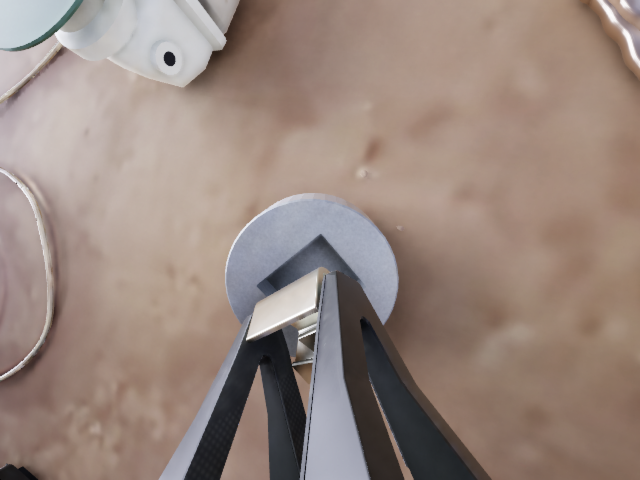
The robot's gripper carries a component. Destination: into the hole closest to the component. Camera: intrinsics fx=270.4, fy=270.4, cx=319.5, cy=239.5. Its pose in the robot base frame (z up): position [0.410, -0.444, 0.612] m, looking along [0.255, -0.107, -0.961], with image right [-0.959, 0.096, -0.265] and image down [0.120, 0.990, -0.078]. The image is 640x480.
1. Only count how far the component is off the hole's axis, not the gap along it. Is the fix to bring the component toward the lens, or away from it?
Away from the lens, 2.6 mm.
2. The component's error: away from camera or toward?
Toward the camera.
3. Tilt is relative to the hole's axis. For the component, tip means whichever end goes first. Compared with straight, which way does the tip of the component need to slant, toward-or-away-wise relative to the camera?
Away from the camera
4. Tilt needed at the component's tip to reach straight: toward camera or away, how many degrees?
Away, 26°
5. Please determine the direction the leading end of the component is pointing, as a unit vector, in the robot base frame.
[0.07, -0.72, -0.69]
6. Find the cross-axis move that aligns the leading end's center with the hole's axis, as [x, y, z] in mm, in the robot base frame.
[1.0, 2.3, -0.7]
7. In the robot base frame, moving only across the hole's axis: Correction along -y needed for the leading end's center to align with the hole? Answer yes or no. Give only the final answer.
no
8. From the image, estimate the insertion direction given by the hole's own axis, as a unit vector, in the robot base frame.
[0.19, -0.36, -0.91]
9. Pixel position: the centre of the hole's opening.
[311, 286]
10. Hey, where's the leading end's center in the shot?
[310, 298]
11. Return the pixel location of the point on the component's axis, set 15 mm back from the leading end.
[306, 335]
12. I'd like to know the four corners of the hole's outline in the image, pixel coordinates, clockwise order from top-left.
[255, 285], [320, 233], [366, 287], [302, 333]
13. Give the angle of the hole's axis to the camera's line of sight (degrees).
25 deg
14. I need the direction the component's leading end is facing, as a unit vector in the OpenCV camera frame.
[0.05, -0.65, 0.76]
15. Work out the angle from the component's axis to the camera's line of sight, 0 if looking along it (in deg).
53 deg
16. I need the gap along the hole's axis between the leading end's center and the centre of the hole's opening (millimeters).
16.7 mm
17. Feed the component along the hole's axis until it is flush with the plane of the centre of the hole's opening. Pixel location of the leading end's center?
[312, 281]
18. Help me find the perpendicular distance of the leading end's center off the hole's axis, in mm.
2.6 mm
